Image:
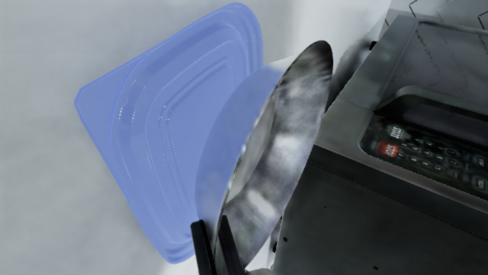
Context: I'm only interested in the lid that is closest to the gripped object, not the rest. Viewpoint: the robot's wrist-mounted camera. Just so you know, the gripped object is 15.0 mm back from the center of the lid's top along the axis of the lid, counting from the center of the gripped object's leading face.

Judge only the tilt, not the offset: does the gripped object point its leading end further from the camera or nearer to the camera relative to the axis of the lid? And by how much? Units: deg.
Nearer, 1°
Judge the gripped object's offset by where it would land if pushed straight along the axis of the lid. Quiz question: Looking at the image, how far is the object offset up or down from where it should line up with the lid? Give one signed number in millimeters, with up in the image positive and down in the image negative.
+10.8 mm
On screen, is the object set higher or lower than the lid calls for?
higher
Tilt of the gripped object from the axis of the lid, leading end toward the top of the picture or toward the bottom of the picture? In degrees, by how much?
0°
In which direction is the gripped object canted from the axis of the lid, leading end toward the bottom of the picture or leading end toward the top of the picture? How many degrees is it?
0°
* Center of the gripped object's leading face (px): (242,145)
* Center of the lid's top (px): (215,152)
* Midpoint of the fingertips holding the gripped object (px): (209,227)
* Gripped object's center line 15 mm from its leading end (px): (264,155)
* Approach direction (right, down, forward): [-0.85, -0.36, 0.39]
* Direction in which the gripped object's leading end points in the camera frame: [-0.85, -0.36, 0.38]
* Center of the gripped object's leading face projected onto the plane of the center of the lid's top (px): (222,136)
